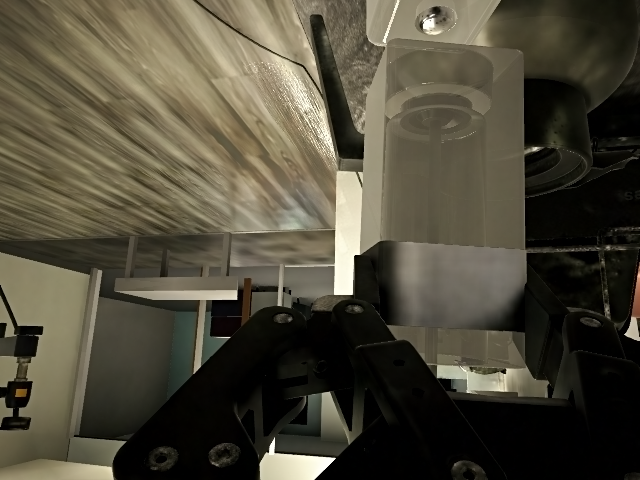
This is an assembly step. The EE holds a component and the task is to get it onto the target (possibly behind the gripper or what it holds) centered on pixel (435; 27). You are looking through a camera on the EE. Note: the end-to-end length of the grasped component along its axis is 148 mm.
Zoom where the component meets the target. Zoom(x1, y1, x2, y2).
zoom(360, 0, 570, 210)
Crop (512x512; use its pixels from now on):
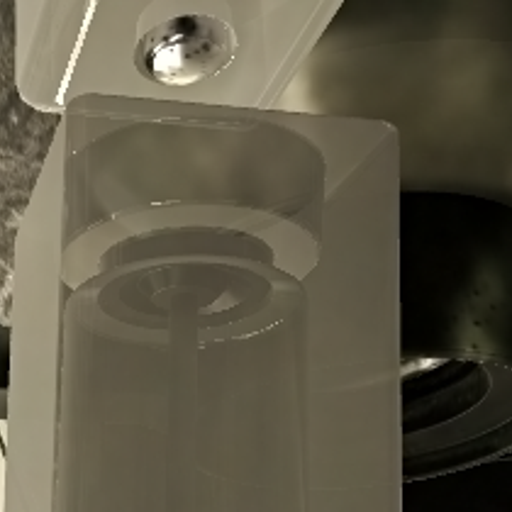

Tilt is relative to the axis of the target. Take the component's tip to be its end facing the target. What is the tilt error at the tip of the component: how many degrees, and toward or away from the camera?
5° toward the camera

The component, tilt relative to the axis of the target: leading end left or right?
Right

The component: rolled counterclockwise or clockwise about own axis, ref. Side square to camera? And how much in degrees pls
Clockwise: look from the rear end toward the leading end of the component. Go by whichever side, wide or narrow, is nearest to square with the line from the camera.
17° clockwise
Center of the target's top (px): (185,67)
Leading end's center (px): (186,186)
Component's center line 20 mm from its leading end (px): (183,308)
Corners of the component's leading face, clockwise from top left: (70,87), (407,118), (273,262), (12,240)
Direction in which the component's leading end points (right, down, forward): [0.05, -0.99, 0.15]
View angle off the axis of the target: 52°
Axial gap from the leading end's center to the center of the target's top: 22.2 mm
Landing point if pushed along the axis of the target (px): (181,64)
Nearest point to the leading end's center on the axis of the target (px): (189,188)
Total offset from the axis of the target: 0.9 mm
